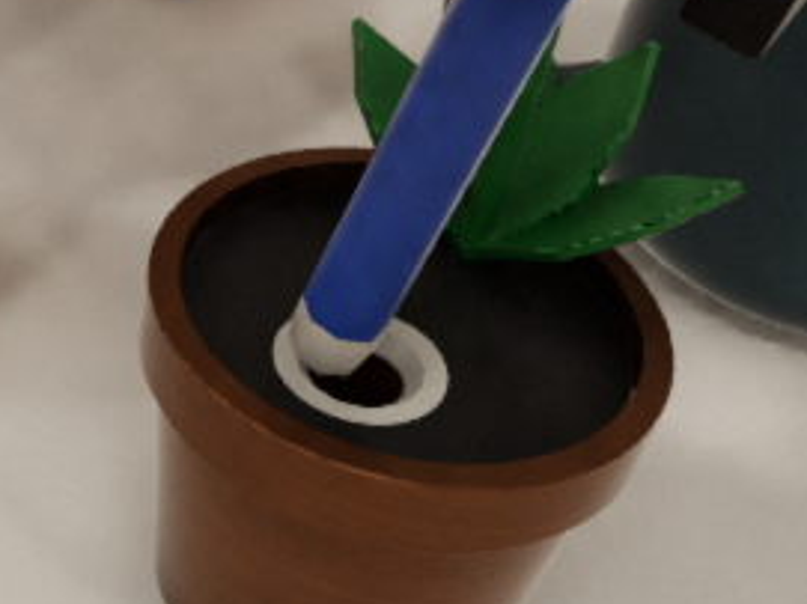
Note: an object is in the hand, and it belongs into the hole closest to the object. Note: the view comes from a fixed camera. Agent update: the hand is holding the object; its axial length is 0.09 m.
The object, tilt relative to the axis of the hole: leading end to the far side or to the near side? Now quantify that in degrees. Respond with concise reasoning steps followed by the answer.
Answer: If it were straight, the object would be seen about 50° from end-on
It's seen about 50° from end-on
Its tail end leans 50 - 50 = 0°
Final answer: 0 degrees
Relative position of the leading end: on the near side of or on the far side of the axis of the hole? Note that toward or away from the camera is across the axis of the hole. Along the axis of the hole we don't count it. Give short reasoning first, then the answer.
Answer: Leading end at (323, 350), hole at (360, 362)
Gap along the axis ≈ 3.0 mm
Pushed straight in, it lands at (319, 368)
Its miss has a component of 16.3 px to the near side
Scale that way ≈ 5.2 px/mm
Offset = 16.3 / 5.2 = 3.1 mm
Final answer: Near side
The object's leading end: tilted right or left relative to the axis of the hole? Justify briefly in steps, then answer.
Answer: Leading end at (323, 350)
30 mm back along its center line: (422, 166)
If it were straight, that would be at (376, 149)
The difference has a component of 48.7 px right
At about 9.2 px/mm, that's 48.7 / 9.2 = 5.3 mm
Its tail end leans asin(5.3 / 30) = 10° that way, so its leading end points left
Final answer: Left
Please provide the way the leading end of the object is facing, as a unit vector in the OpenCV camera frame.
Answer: [-0.25, 0.68, 0.69]
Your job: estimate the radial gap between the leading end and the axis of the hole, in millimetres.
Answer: 5.6 mm
